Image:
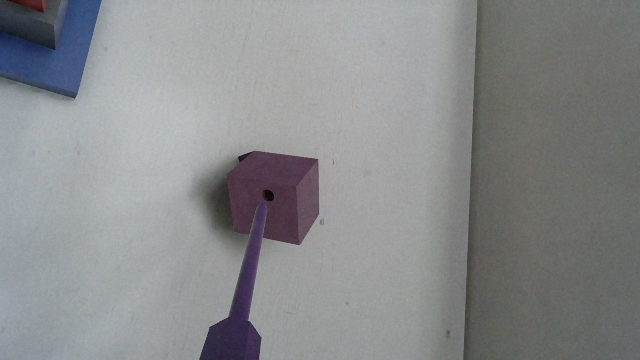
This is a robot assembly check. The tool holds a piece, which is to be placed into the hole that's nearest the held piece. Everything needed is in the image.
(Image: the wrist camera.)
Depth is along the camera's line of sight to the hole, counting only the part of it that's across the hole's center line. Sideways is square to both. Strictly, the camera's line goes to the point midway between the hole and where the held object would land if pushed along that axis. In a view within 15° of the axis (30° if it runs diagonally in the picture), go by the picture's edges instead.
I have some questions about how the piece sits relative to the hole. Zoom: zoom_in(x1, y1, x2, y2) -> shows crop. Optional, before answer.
zoom_in(210, 140, 310, 240)
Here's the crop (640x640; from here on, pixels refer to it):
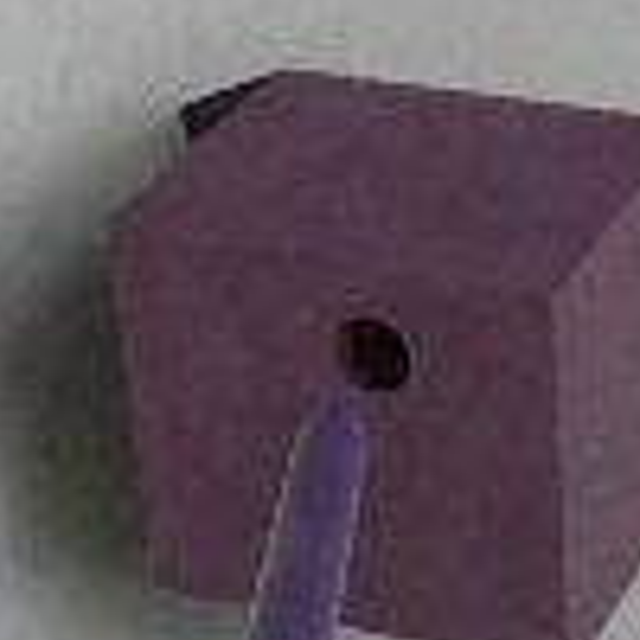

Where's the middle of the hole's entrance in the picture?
(370, 355)

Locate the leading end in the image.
(341, 397)

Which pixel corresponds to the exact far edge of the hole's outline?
(348, 380)

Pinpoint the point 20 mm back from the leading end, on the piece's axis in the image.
(325, 473)

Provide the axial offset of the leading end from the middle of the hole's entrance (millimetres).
12.4

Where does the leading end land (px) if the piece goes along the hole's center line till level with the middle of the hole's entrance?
(400, 331)

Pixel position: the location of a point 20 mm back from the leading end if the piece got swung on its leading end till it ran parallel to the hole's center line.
(234, 518)

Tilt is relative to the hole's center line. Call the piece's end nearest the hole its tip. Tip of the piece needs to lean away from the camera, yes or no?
No

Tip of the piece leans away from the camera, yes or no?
Yes

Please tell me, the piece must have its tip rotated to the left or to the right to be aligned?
To the right.

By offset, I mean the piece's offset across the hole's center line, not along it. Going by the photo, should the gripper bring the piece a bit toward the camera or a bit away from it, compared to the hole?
A bit away from the camera, 4.5 mm.
